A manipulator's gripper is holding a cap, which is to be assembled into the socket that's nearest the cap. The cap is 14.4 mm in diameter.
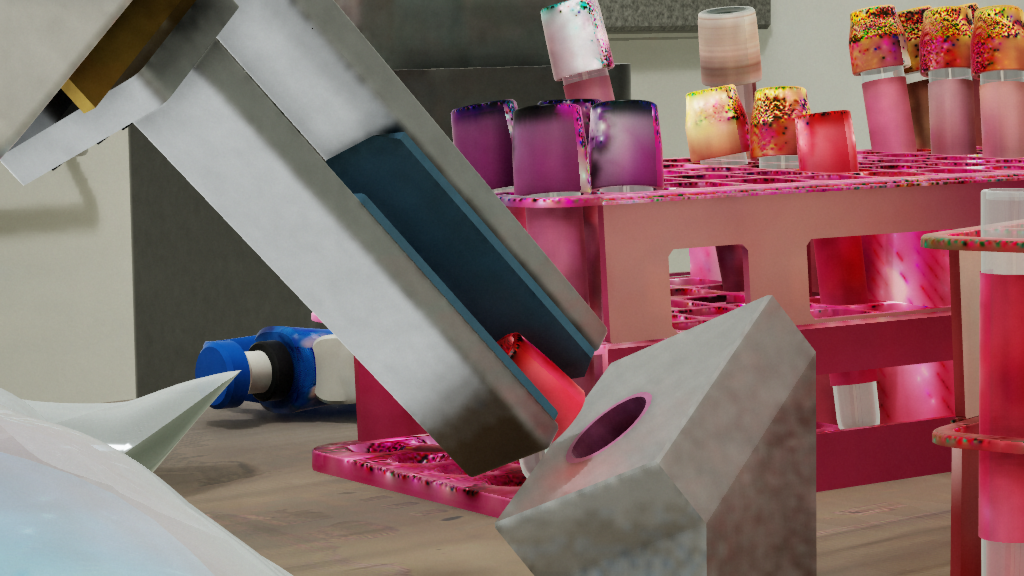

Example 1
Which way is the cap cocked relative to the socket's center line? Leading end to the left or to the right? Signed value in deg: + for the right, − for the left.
+8
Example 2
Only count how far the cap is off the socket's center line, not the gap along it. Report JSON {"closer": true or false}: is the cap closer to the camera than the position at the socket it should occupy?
{"closer": true}
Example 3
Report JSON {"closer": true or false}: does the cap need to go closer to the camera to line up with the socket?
{"closer": false}
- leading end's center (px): (556, 422)
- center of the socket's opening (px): (608, 427)
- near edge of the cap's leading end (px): (564, 432)
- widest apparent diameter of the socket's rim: 93 px
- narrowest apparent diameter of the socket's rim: 27 px
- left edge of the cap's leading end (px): (527, 452)
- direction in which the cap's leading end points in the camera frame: [0.70, 0.67, 0.25]
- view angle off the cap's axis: 73°
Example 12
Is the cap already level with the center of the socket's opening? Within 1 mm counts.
no
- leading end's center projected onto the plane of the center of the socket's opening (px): (582, 454)
